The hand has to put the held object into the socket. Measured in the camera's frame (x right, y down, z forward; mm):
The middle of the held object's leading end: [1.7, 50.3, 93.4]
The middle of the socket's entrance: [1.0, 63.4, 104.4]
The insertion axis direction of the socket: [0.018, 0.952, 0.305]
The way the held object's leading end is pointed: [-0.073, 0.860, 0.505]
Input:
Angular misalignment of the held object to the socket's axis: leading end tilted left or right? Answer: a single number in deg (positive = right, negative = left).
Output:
-5.2
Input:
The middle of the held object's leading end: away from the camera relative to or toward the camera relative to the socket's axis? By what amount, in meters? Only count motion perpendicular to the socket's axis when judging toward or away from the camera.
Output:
toward, 0.0065 m
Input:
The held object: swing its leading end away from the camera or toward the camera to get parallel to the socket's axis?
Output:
toward
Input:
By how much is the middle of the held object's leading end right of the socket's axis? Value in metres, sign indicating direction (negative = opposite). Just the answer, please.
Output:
0.0010
